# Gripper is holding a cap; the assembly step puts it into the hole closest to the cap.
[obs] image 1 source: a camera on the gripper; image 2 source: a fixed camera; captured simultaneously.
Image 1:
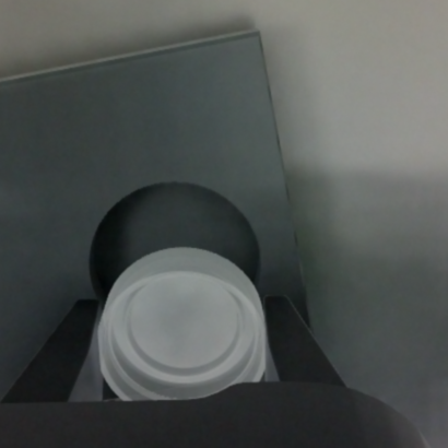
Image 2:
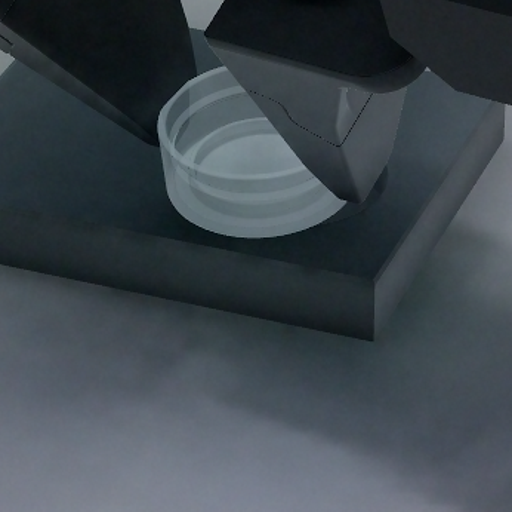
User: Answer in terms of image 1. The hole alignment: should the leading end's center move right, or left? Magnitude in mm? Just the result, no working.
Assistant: Left, 3 mm
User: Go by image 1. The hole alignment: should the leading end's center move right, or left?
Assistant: Left
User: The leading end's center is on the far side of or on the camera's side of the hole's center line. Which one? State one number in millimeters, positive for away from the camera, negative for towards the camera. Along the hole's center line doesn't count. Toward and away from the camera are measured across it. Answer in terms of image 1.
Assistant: 9
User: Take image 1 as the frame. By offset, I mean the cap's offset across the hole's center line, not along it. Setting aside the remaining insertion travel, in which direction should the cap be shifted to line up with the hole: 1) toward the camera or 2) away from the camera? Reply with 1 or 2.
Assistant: 1
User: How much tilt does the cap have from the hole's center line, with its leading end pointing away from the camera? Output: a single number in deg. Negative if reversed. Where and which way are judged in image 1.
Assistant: -8
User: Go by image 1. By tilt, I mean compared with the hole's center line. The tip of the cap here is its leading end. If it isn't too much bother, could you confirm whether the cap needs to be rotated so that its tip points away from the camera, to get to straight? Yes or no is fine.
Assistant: Yes
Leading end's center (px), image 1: (184, 317)
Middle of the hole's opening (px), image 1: (175, 265)
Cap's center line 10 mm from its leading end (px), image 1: (182, 344)
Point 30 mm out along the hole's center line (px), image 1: (168, 323)
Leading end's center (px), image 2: (262, 180)
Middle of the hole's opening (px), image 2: (283, 173)
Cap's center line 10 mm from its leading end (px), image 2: (258, 127)
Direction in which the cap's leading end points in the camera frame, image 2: [0.08, 0.79, 0.61]
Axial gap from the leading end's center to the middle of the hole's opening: 4 mm
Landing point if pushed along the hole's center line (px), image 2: (262, 201)
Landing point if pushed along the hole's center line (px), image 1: (184, 310)
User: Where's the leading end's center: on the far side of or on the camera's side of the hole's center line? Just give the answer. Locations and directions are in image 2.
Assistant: Camera's side
